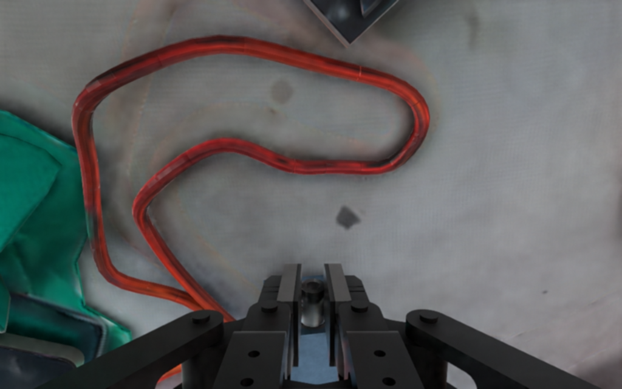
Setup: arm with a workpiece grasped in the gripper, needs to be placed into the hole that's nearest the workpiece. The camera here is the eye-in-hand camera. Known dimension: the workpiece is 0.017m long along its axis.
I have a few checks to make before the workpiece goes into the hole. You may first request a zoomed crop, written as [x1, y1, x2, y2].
[270, 279, 380, 389]
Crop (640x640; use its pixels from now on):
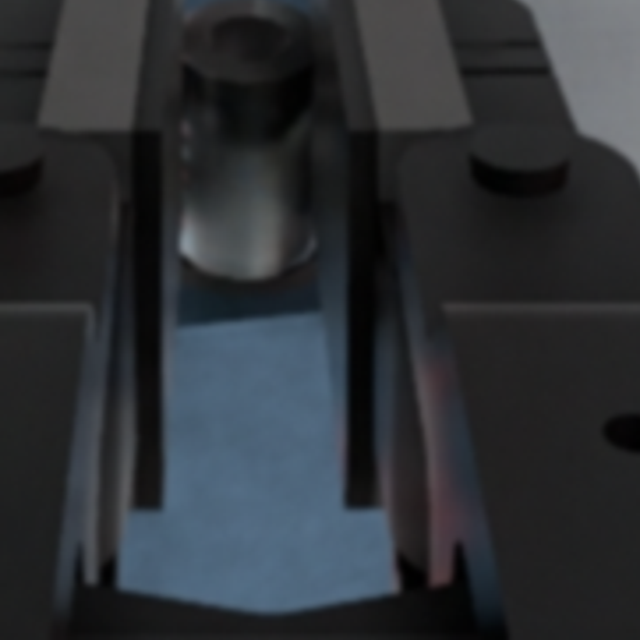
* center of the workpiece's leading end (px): (246, 245)
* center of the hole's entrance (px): (244, 214)
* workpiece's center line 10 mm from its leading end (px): (247, 126)
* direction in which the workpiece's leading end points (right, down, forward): [0.00, 0.94, 0.35]
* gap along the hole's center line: 1.6 mm
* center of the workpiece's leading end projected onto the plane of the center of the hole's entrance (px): (246, 264)
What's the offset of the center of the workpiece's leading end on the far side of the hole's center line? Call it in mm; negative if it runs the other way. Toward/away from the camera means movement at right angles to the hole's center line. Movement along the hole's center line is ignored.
-5.5
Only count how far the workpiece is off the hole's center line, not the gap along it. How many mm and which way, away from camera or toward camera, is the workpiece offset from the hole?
5.5 mm toward the camera.
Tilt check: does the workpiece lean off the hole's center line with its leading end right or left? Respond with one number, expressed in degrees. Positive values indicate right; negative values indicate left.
0
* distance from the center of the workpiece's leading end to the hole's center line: 5.5 mm
